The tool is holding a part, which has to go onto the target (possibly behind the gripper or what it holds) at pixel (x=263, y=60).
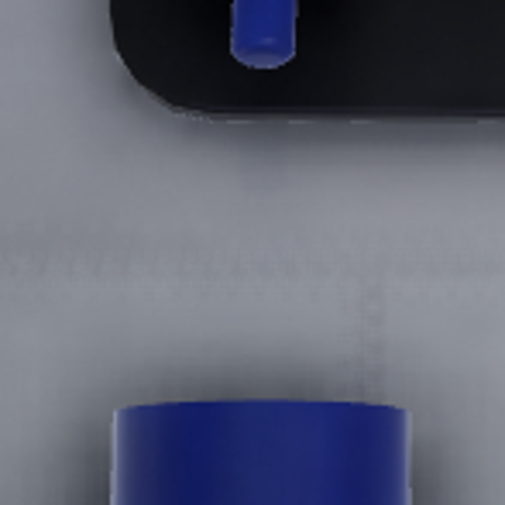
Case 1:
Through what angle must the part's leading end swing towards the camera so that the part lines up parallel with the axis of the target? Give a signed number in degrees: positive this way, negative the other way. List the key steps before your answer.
If it were straight, the part would be seen about 84° from end-on
It's seen about 85° from end-on
Its back end leans 85 - 84 = 1° further from the camera, so its leading end points nearer to the camera
So: -1
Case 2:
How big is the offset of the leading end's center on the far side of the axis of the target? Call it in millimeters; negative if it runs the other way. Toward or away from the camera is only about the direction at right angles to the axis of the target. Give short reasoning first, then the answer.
Leading end at (261, 413), target at (263, 60)
Gap along the axis ≈ 23.0 mm
Pushed straight on, it lands at (265, 77)
Its miss has a component of 16.5 px further from the camera
Scale that way ≈ 4.99 px/mm
Offset = 16.5 / 4.99 = 3.3 mm
So: +3.3
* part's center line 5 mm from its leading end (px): (261, 496)
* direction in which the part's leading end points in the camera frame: [0.00, -0.93, 0.36]
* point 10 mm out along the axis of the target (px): (261, 202)
